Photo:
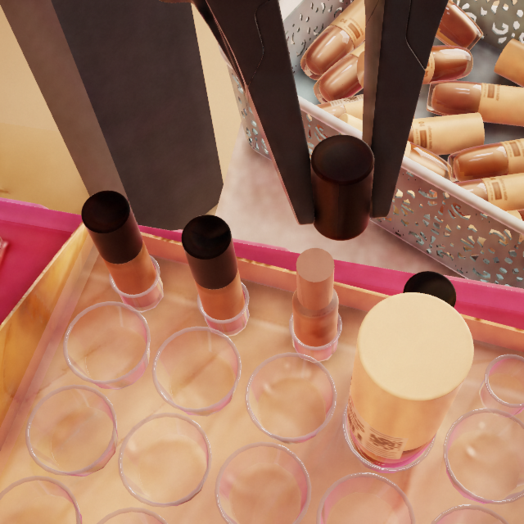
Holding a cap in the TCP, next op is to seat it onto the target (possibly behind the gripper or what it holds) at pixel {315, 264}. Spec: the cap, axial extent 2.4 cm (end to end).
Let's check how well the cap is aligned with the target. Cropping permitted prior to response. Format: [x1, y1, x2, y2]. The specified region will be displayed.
[250, 170, 450, 370]
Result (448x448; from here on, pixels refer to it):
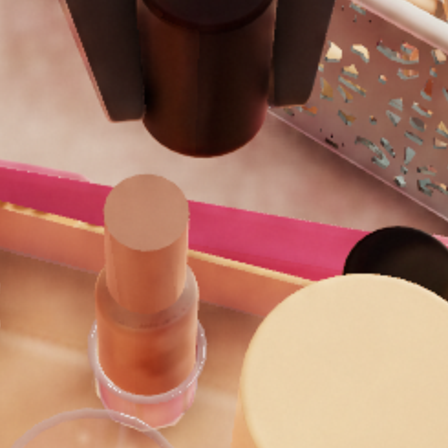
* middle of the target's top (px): (146, 212)
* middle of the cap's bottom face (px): (202, 106)
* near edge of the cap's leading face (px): (201, 160)
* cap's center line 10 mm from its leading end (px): (205, 54)
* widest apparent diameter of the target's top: 86 px
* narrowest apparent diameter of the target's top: 77 px
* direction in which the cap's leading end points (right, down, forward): [0.05, 0.52, 0.85]
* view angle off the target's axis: 26°
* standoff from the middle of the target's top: 29 mm
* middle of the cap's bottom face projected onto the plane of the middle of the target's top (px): (195, 217)
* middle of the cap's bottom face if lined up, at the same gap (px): (147, 101)

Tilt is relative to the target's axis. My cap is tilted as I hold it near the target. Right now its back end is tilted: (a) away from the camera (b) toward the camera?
a

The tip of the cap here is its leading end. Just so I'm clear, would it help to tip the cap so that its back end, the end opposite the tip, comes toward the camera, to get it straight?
Yes

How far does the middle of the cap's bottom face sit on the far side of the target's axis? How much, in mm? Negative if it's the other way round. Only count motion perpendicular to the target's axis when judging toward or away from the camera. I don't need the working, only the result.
0

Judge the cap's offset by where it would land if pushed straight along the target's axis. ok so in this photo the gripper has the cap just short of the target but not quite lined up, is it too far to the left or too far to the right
too far to the right
